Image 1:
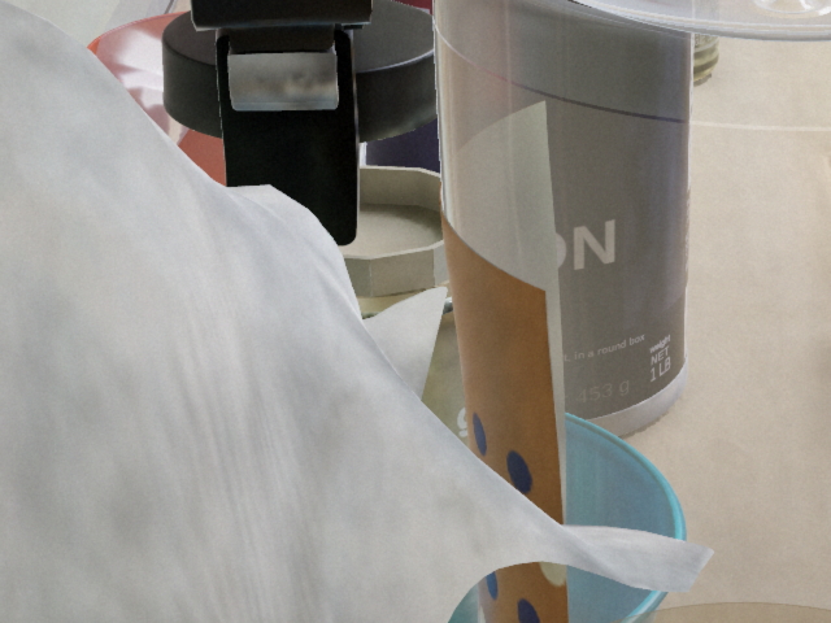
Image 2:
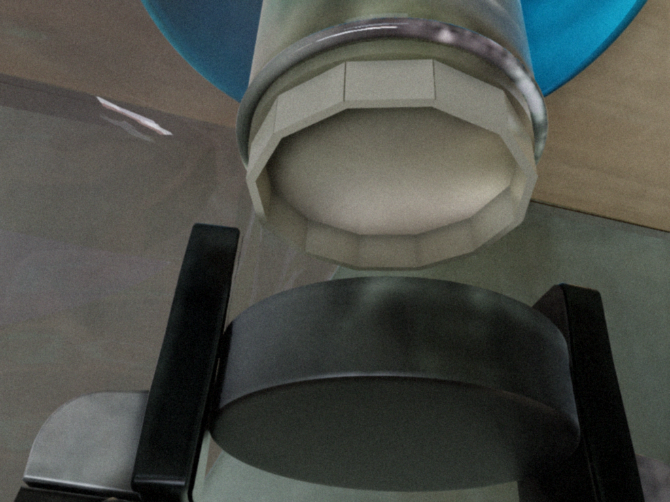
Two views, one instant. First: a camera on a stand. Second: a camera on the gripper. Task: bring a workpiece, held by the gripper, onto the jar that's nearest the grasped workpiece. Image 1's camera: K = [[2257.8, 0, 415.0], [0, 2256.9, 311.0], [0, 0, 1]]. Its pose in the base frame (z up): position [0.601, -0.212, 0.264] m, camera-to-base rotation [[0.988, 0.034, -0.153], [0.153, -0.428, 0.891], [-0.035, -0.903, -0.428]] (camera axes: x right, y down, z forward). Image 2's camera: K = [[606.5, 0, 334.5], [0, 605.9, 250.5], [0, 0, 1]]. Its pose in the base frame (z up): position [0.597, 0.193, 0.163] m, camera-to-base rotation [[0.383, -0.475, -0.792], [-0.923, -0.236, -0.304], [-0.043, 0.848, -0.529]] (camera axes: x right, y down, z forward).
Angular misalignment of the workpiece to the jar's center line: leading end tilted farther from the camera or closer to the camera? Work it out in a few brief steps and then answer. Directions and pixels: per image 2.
Leading end at (389, 364)
10 mm back along its center line: (389, 431)
If it were straight, that would be at (389, 432)
The difference has a component of 0.9 px closer to the camera
At about 1.99 px/mm, that's 0.9 / 1.99 = 0.5 mm
Its rear end leans asin(0.5 / 10) = 3° that way, so its leading end points farther from the camera
So: Farther
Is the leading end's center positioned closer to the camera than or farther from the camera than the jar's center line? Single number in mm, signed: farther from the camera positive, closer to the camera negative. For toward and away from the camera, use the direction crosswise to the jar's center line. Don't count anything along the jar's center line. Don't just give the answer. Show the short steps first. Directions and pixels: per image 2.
Image 2: leading end at (389, 364), jar at (388, 201)
Image 1: leading end at (305, 99), jar at (365, 210)
Let g be the gap along the axis, d the offset away from image 2's camera, and s the offset to the right in image 2
s ≈ 0.0 mm
In image 2 it looks 24.2 mm out along the axis: 0.8 g + 0.6 d = 24.2
In image 1 it looks -9.6 mm across the axis (right is positive): -0.96 d + 0.28 s = -9.6
Solving: g = 22.7 mm, d = 10.0 mm
So: 10.0
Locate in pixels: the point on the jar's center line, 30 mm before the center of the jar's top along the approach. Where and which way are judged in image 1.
(358, 52)
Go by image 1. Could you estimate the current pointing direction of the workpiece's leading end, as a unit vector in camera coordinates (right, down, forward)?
[-0.01, 0.91, 0.41]
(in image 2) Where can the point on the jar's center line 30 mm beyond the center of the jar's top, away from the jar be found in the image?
(389, 389)
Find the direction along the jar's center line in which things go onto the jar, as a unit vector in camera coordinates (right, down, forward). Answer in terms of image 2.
[0.04, -0.85, 0.53]
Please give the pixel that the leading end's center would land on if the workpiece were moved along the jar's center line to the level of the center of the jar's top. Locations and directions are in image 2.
(389, 237)
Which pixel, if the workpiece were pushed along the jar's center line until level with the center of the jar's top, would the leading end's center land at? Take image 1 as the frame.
(313, 218)
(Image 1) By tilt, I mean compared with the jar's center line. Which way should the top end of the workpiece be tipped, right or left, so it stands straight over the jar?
It should be tipped left.
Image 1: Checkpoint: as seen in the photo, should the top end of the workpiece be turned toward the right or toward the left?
left
